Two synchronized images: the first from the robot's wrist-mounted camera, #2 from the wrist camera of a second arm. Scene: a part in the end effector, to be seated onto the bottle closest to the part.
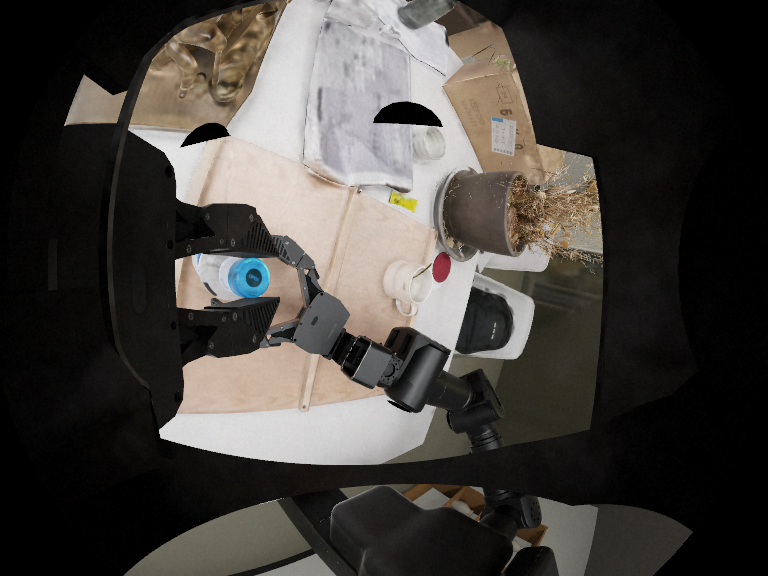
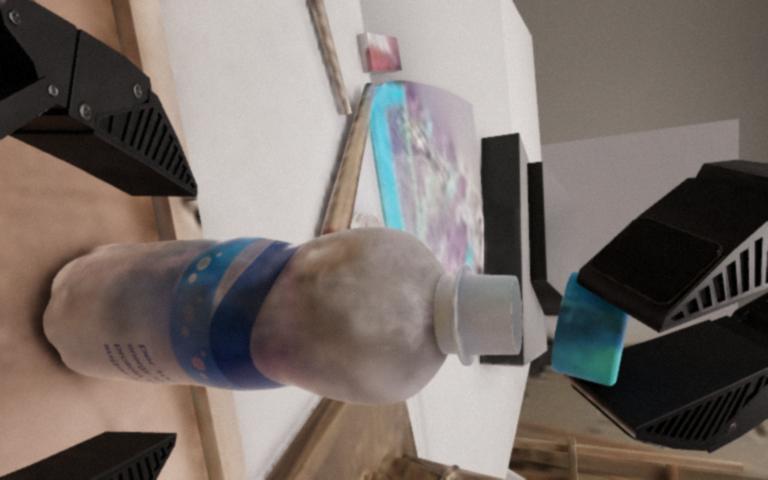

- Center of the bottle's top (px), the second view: (516, 314)
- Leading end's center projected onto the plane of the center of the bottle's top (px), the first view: (240, 275)
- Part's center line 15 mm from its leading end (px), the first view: (252, 277)

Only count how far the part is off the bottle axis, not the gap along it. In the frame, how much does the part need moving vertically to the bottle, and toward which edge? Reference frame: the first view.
2 mm, toward the bottom edge

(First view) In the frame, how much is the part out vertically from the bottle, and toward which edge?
2 mm, toward the top edge
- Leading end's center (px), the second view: (563, 320)

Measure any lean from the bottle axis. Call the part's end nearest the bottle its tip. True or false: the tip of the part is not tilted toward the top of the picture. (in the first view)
True
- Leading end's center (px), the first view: (244, 277)
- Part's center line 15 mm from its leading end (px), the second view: (617, 333)
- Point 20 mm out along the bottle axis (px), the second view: (585, 315)
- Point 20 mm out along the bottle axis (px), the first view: (246, 281)

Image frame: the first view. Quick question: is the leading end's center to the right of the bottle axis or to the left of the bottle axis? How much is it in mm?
Right, 1 mm
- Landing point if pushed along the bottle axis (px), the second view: (517, 320)
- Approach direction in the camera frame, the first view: [-0.69, -0.21, 0.70]
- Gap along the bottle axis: 14 mm
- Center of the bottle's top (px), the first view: (240, 277)
